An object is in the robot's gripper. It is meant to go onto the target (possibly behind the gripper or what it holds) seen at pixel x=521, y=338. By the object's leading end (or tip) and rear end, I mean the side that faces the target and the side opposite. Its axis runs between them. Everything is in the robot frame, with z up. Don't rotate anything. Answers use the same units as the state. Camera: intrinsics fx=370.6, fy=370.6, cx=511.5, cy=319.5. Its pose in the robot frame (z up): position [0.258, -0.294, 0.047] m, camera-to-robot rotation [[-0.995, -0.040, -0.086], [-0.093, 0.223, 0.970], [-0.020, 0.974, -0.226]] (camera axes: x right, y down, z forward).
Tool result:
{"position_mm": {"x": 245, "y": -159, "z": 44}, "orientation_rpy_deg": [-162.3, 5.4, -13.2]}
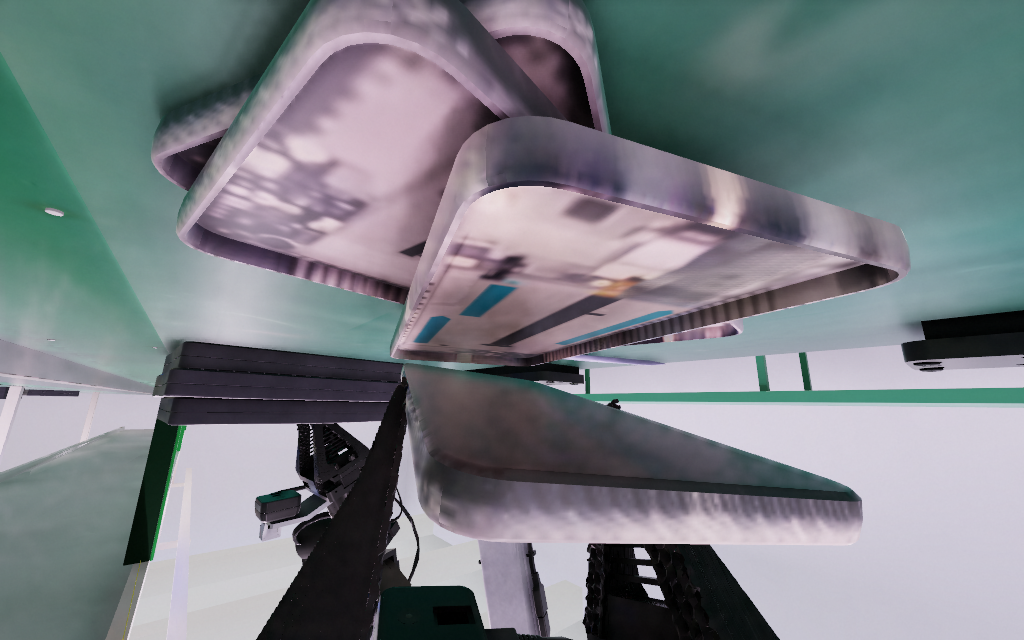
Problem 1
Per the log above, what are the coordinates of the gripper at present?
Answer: {"x": 245, "y": -159, "z": 44}
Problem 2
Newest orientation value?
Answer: [-162.3, 5.4, -13.2]
